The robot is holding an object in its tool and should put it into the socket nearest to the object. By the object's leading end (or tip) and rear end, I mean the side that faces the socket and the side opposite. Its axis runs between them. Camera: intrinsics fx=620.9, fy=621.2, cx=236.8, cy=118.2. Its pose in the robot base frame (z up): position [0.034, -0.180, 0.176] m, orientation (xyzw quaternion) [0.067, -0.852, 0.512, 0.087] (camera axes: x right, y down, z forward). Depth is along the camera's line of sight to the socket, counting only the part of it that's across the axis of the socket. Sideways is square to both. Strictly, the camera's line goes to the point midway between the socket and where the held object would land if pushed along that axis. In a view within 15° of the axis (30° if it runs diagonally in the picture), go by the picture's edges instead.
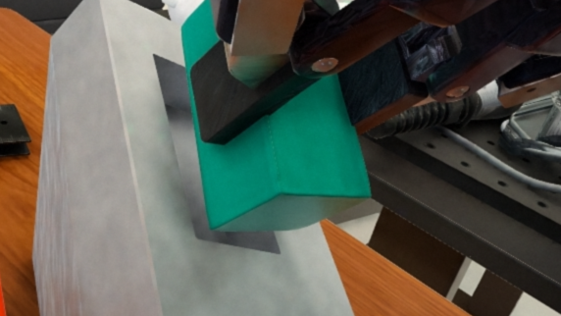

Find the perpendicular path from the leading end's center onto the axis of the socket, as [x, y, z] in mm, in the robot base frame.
[-1.8, -2.4, -0.7]

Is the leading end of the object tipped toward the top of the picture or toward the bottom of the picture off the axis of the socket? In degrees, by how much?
Up, 2°

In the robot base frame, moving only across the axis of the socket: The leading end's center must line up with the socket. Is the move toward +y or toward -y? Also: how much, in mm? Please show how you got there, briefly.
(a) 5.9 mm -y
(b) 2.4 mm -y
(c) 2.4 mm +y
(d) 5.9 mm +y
Move toward the bottom of the picture ≈ 0.9 mm, along [-0.78, 0.35, -0.52]
Move away from the viewer ≈ 2.9 mm, along [-0.37, -0.93, -0.07]
y: 0.9 × 0.35 + 2.9 × -0.93 = -2.4 mm
So: b

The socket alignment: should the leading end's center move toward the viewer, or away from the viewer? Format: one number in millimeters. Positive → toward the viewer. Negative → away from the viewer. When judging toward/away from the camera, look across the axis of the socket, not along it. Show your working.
Leading end at (236, 126), socket at (213, 149)
Gap along the axis ≈ 12.2 mm
Pushed straight in, it lands at (207, 150)
Its miss has a component of 5.4 px toward the viewer
Scale that way ≈ 1.85 px/mm
Offset = 5.4 / 1.85 = 2.9 mm
So: -2.9

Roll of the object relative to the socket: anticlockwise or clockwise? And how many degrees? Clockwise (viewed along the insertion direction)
Anticlockwise, 4°

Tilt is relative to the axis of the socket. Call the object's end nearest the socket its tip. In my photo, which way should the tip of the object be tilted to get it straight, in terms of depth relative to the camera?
Toward the camera

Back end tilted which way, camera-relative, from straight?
Toward the camera.
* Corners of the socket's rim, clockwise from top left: (151, 52), (226, 84), (281, 254), (196, 238)
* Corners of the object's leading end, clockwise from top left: (177, 25), (258, 42), (298, 231), (208, 232)
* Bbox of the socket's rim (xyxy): [151, 52, 281, 254]
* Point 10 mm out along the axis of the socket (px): (237, 130)
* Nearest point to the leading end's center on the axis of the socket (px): (242, 125)
